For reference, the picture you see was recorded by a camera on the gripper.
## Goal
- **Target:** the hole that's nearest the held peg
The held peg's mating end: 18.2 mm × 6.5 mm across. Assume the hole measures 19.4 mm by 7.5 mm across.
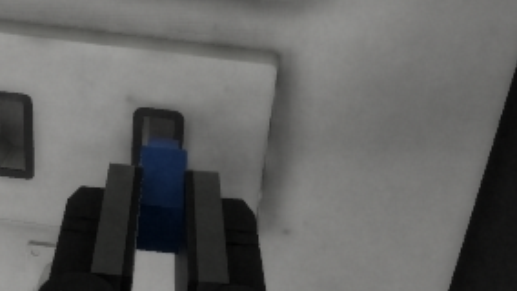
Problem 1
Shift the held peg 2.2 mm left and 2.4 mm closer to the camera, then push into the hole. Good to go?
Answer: No. That move goes the wrong way. Swing the held peg's rear end 5.9° left and 10.6° farther from the camera, pivoting on its leading end. Shift the held peg 2.2 mm left and 2.4 mm farther from the camera. Then slide it straight in.

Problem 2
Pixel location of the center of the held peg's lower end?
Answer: [159, 177]

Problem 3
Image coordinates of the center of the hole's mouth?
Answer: [156, 154]

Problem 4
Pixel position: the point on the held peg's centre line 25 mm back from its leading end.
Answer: [158, 225]

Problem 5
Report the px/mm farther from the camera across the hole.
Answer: 3.7

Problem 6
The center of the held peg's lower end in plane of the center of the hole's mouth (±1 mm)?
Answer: no

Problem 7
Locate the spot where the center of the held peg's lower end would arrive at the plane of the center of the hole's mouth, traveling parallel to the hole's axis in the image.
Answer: [168, 149]
